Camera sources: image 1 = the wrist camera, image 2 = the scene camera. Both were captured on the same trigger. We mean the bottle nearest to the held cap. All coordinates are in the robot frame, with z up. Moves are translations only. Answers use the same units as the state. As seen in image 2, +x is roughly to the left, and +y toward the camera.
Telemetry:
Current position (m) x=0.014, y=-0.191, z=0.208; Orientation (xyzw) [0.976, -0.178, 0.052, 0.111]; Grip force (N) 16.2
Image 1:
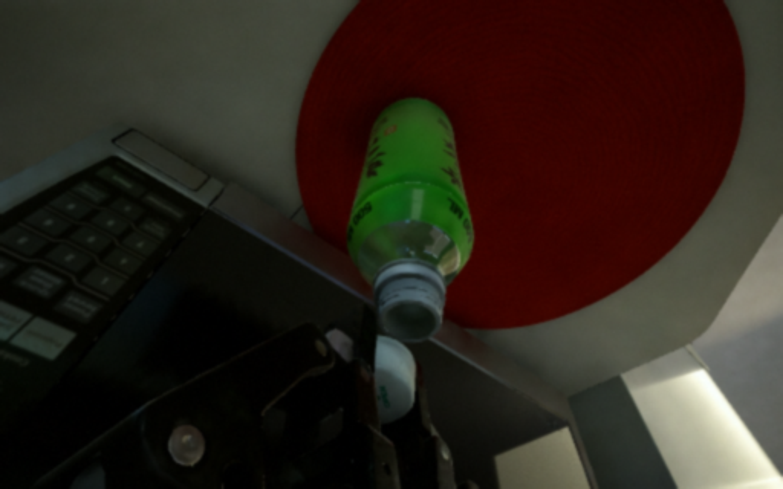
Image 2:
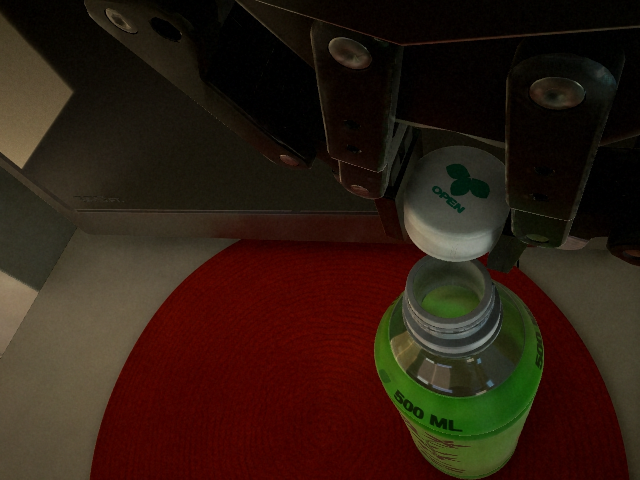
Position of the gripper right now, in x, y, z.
x=0.014, y=-0.191, z=0.208

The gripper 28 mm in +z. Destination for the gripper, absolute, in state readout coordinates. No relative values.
x=0.014, y=-0.191, z=0.236
